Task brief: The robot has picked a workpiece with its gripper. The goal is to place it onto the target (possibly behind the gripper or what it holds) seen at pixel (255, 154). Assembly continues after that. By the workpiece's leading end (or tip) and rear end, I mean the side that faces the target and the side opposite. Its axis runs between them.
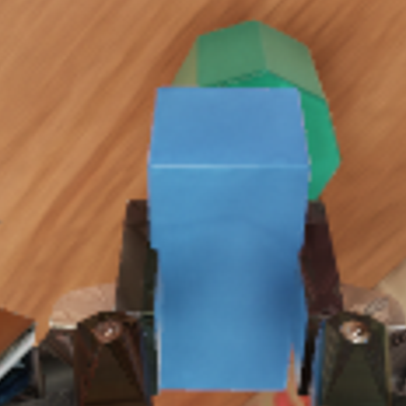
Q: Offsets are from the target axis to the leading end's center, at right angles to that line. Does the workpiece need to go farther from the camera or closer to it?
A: Closer to the camera, by 8.3 mm.
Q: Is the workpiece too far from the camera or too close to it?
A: Too far from the camera, by 8.3 mm.
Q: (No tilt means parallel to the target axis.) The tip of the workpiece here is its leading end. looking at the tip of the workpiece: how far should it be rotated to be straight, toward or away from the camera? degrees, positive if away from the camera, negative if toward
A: +8°
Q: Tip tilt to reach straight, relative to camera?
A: 8° away from the camera.
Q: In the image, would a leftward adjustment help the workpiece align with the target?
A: No
